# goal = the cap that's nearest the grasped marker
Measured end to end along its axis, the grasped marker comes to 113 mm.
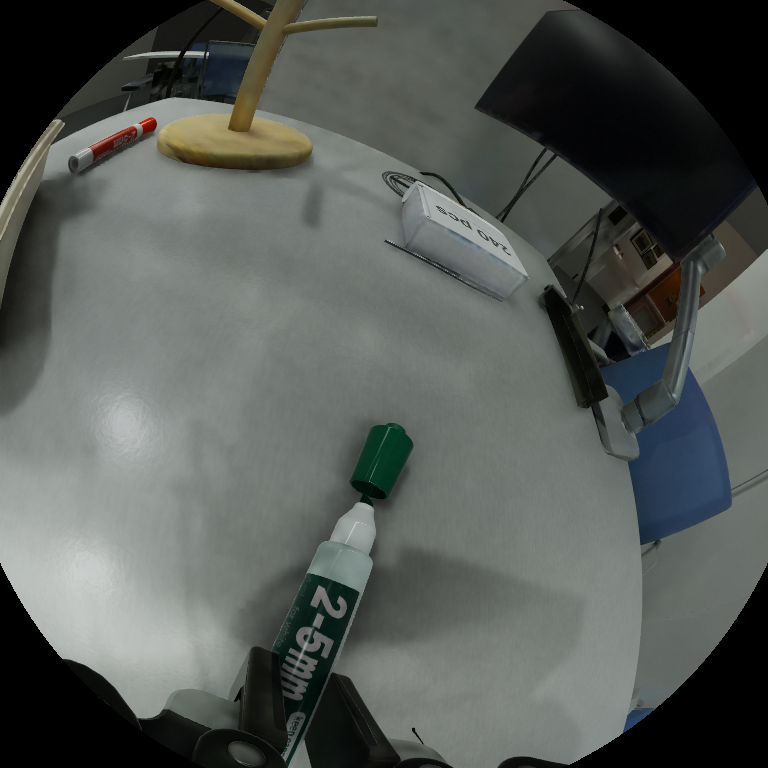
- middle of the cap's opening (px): (368, 490)
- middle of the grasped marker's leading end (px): (366, 495)
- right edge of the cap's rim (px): (386, 497)
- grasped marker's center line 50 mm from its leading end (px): (310, 632)
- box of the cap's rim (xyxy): [351, 480, 386, 499]
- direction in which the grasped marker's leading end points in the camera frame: [0.28, -0.60, 0.75]
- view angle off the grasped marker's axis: 63.0°
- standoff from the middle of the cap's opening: 3 mm
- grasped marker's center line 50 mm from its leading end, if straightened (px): (304, 627)
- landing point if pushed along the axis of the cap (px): (369, 487)
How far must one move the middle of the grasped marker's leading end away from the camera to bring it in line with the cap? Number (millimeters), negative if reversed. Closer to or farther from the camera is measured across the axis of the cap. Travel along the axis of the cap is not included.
+3
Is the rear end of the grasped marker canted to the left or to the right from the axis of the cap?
right
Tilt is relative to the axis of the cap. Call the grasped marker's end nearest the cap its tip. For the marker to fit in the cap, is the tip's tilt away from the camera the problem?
Yes
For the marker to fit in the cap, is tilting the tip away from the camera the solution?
No
